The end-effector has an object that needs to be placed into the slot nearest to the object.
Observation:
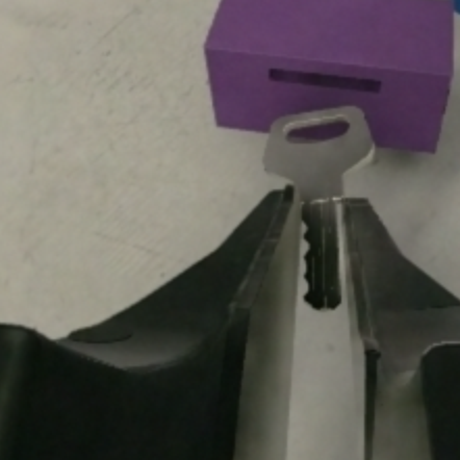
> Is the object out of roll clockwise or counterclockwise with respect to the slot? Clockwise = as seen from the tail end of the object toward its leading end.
counterclockwise
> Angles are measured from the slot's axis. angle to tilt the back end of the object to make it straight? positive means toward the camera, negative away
-2°
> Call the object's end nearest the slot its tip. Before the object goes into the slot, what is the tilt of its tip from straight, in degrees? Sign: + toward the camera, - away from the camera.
-2°
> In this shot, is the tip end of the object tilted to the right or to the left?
It's tilted to the left.
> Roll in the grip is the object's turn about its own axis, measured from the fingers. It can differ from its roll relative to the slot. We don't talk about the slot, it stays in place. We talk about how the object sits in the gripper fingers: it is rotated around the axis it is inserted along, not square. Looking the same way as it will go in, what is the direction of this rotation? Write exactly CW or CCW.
CCW
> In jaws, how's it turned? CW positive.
-10°
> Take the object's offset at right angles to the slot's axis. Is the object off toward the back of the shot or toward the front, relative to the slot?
Toward the front
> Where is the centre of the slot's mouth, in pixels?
(324, 80)
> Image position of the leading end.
(317, 113)
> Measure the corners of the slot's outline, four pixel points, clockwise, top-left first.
(268, 67), (381, 80), (380, 93), (269, 80)
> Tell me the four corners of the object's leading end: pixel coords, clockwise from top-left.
(273, 117), (359, 103), (360, 109), (275, 122)
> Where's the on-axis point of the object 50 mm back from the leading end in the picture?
(321, 309)
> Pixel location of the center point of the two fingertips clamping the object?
(318, 189)
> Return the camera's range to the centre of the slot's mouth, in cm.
17.2 cm
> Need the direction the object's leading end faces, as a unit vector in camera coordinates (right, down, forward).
[-0.03, -0.74, 0.68]
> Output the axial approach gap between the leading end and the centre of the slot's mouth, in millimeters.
12 mm
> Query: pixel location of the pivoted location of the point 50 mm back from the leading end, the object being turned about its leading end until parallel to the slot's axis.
(279, 308)
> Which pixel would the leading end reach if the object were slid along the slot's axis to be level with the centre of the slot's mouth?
(324, 75)
